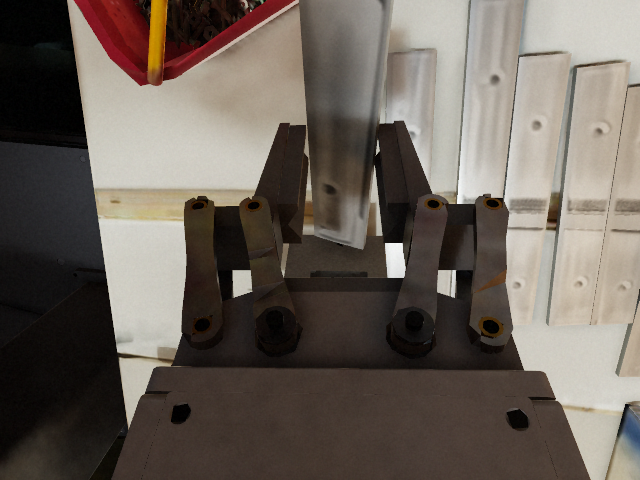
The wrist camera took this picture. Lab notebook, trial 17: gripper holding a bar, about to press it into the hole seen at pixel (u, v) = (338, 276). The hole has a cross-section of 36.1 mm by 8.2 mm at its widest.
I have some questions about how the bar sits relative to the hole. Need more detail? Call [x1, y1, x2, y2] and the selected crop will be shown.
[210, 60, 510, 360]
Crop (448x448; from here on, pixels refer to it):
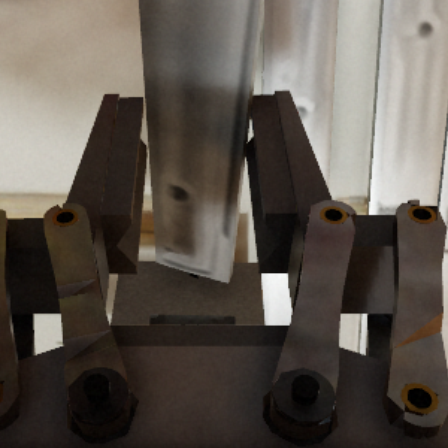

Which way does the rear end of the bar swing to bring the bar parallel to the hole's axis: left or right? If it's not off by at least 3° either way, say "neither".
neither

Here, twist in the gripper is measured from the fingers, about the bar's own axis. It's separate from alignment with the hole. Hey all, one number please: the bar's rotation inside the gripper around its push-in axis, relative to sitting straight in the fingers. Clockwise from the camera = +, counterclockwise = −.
19°

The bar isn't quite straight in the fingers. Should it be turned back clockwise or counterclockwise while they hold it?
It should be turned back counterclockwise, 19 degrees.

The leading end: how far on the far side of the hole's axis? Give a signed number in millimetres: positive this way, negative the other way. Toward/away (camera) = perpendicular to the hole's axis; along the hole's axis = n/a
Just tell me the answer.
19

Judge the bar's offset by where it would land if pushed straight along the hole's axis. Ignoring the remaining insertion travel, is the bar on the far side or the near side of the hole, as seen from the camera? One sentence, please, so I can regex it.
It is on the far side.

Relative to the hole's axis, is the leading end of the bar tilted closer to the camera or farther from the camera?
Farther

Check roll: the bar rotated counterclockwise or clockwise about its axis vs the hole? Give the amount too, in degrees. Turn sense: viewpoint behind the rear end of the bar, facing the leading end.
Clockwise, 17°

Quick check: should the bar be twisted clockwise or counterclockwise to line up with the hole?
counterclockwise

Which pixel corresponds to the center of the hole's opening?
(192, 322)

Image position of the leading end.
(193, 268)

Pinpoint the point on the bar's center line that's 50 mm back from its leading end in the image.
(195, 188)

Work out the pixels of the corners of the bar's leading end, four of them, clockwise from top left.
(159, 253), (232, 274), (228, 283), (155, 262)

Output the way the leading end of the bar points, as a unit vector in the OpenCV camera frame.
[0.03, 0.58, 0.82]

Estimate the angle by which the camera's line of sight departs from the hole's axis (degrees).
39°

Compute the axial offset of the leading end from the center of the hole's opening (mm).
13 mm

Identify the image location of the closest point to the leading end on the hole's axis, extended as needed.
(192, 302)

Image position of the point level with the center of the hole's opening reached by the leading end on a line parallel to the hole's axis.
(193, 289)
